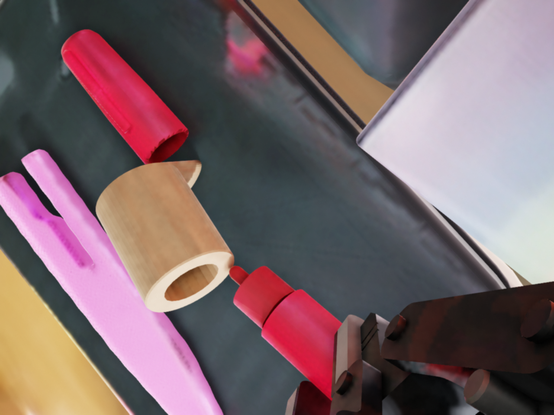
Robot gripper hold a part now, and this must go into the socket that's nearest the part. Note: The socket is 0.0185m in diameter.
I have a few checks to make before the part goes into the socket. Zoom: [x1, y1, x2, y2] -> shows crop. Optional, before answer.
[90, 175, 330, 415]
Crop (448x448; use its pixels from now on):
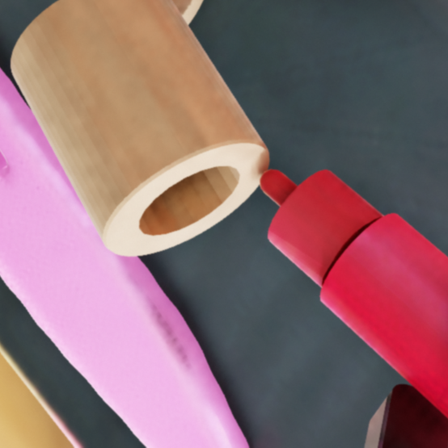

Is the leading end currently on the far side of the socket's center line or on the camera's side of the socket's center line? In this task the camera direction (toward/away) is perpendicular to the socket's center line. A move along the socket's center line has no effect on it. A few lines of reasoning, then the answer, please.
Leading end at [263, 174], socket at [190, 201]
Gap along the axis ≈ 0.6 mm
Pushed straight in, it lands at [261, 171]
Its miss has a component of 12.3 px away from the camera
Scale that way ≈ 2.31 px/mm
Offset = 12.3 / 2.31 = 5.3 mm
Answer: Far side

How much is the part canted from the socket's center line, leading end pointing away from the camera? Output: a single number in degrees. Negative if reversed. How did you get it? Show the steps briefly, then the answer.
If it were straight, the part would be seen about 68° from end-on
It's seen about 67° from end-on
Its rear end leans 68 - 67 = 1° towards the camera, so its leading end points away from the camera
Answer: +1

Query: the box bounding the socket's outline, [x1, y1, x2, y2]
[139, 165, 239, 235]

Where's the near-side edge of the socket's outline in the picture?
[176, 182]

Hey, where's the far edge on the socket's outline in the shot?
[202, 218]

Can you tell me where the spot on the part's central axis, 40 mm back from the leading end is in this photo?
[442, 332]

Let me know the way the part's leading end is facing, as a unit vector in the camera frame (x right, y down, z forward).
[-0.72, -0.57, 0.39]
